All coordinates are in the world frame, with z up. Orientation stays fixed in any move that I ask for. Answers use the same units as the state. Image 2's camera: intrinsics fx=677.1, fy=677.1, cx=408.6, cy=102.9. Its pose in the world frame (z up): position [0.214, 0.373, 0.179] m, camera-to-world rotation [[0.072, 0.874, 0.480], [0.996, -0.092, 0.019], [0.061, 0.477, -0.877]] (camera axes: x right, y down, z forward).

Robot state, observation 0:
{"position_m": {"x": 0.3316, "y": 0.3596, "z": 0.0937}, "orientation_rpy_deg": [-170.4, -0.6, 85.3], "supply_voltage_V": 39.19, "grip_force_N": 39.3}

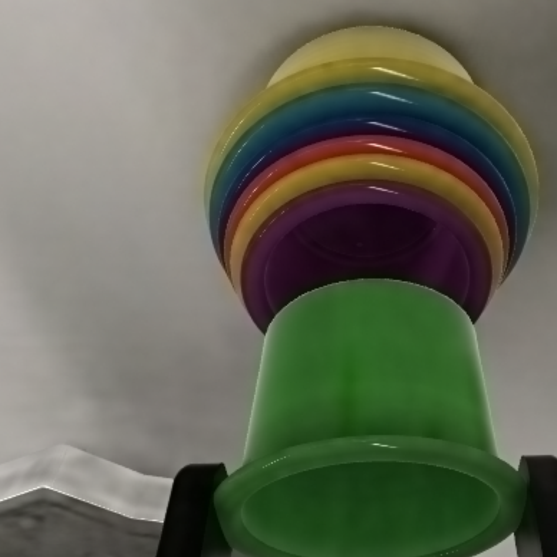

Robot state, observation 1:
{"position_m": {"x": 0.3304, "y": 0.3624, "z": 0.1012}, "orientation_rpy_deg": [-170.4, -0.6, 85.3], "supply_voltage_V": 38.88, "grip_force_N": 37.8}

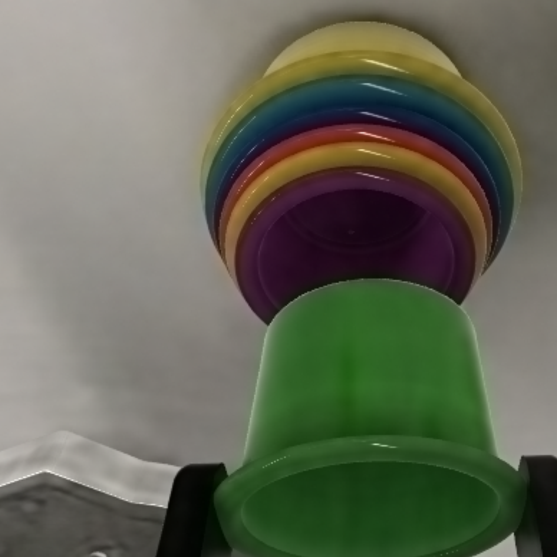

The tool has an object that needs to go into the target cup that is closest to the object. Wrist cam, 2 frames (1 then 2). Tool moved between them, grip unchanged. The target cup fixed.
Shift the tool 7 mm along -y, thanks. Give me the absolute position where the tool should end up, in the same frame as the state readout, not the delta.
{"x": 0.3304, "y": 0.3554, "z": 0.1012}
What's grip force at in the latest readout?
37.8 N
